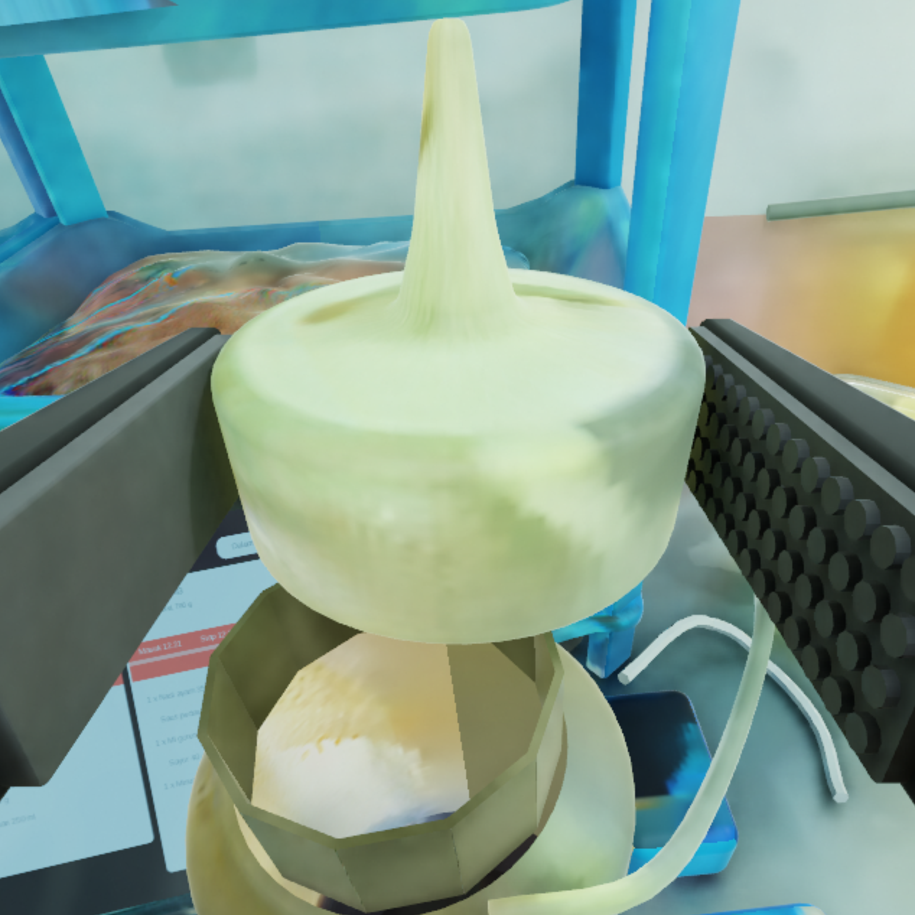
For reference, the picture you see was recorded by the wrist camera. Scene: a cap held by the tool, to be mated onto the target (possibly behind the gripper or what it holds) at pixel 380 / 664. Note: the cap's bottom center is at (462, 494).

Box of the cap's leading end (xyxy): [251, 399, 673, 648]
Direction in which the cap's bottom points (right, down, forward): [0.02, 0.79, 0.62]
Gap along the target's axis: 20 mm
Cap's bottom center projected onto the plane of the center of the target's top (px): (471, 582)
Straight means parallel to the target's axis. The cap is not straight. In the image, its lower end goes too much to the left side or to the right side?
left
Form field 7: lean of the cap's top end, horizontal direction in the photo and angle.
Right, 3.9°
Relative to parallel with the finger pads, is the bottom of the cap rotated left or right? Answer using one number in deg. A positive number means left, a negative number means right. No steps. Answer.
0.1
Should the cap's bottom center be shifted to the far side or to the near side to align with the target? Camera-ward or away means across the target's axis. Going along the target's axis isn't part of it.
Near side
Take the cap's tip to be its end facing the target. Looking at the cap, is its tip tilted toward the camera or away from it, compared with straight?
toward
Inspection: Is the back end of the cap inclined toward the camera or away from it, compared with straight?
The back end is inclined 3.7° away from the camera.
